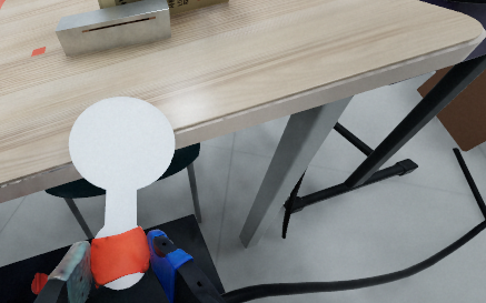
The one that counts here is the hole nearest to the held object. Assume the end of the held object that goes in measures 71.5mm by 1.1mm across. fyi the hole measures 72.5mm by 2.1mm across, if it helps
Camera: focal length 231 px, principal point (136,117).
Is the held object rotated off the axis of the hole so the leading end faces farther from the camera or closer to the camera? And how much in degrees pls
closer, 12°
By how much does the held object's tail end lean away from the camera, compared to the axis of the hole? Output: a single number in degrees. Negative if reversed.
12
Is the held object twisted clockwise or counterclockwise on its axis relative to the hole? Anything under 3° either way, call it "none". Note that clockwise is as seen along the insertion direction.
clockwise
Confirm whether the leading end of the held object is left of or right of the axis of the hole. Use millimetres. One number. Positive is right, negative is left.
8
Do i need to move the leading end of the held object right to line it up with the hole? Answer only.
no
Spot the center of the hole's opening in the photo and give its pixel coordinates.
(118,24)
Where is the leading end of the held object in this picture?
(123,96)
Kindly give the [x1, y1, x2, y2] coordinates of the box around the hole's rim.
[88, 18, 148, 31]
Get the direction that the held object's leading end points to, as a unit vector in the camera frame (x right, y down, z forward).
[-0.01, -0.84, 0.54]
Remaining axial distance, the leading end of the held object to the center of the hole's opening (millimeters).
Can't tell exactly from this far: probably 111 to 141 mm. A closer look would help.
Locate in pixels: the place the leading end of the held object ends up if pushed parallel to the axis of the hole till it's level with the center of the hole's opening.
(124,23)
